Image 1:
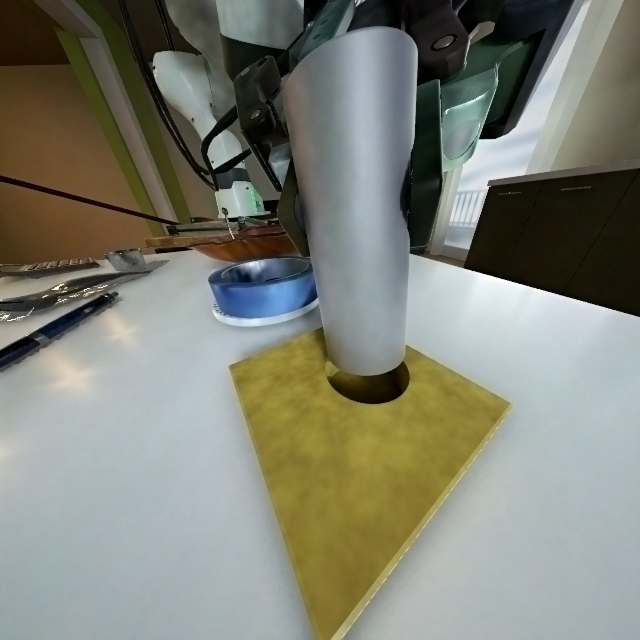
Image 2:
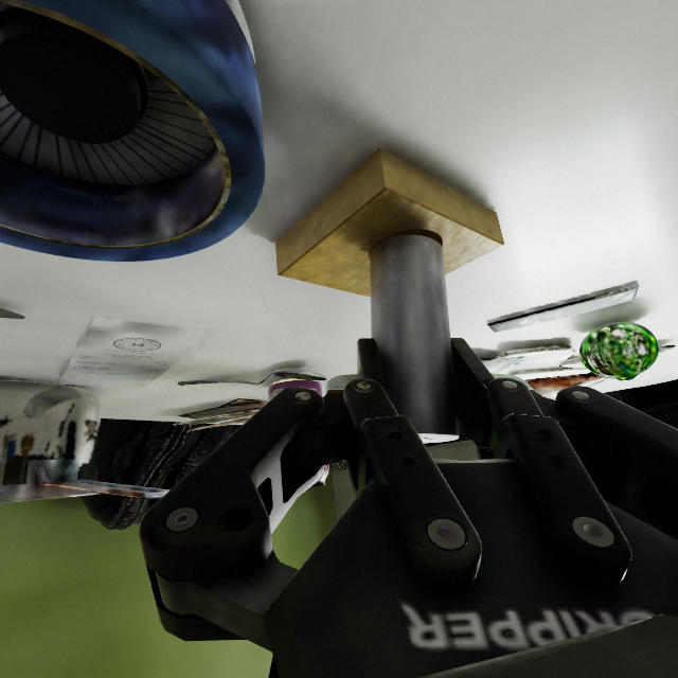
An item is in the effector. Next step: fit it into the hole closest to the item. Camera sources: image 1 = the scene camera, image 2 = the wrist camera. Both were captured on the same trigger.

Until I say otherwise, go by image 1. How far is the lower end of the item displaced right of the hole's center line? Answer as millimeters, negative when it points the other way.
-0.9
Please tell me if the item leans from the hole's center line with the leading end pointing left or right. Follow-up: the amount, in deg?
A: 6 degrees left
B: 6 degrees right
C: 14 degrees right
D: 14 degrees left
B
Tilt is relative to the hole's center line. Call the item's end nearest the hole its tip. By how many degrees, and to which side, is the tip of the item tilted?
6° to the right
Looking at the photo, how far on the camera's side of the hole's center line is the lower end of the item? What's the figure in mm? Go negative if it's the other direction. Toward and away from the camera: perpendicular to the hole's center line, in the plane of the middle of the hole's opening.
-5.2
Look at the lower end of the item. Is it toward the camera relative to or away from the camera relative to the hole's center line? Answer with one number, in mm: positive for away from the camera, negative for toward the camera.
5.2
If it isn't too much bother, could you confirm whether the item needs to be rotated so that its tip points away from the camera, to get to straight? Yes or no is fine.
Yes
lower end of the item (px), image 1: (364, 349)
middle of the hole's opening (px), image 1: (365, 367)
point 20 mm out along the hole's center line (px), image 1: (368, 327)
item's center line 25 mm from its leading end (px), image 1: (360, 293)
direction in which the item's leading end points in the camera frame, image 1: [0.16, 0.88, 0.44]
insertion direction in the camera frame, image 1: [0.07, 0.86, 0.51]
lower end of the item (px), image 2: (405, 255)
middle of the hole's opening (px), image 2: (405, 250)
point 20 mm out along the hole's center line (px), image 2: (411, 290)
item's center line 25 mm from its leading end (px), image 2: (408, 308)
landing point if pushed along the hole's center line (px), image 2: (403, 244)
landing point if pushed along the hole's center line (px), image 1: (363, 359)
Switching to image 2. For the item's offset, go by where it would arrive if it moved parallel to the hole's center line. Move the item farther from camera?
Yes
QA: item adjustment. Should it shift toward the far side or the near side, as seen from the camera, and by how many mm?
Far side, 5.3 mm
